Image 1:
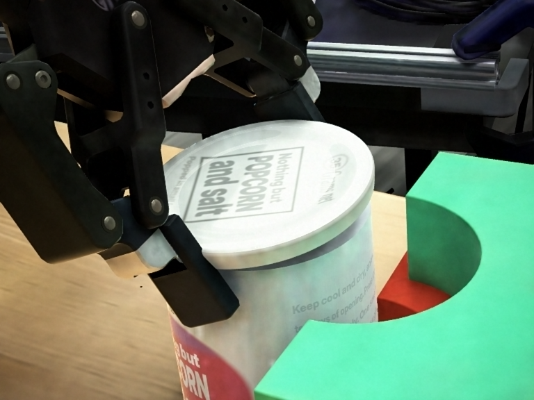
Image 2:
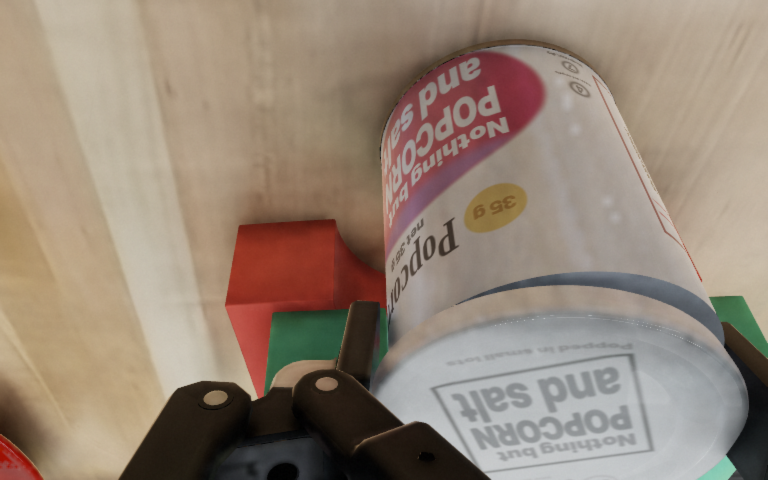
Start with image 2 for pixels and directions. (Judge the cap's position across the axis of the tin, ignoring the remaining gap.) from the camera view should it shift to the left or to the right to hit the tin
to the right
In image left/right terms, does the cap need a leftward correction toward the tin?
No
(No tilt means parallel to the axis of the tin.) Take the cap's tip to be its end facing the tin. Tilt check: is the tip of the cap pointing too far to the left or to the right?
right
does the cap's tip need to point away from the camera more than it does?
no
